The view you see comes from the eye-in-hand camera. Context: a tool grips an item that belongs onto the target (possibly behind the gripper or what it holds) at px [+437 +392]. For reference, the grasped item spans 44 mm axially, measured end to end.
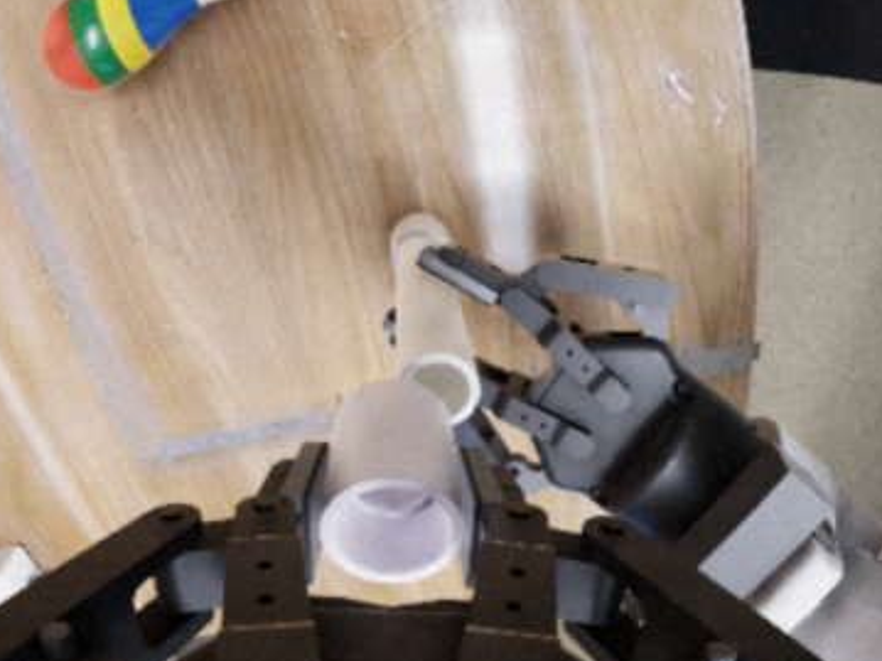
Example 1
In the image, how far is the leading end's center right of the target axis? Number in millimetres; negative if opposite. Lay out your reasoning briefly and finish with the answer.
Leading end at (393, 429), target at (437, 392)
Gap along the axis ≈ 18.1 mm
Pushed straight on, it lands at (393, 397)
Its miss has a component of 43.9 px left
Scale that way ≈ 3.19 px/mm
Offset = 43.9 / 3.19 = 13.8 mm
Final answer: -13.8
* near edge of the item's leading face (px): (389, 377)
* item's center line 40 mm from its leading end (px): (392, 524)
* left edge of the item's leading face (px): (334, 431)
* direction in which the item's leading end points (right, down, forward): [0.02, -0.60, 0.80]
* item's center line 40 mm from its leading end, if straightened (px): (390, 522)
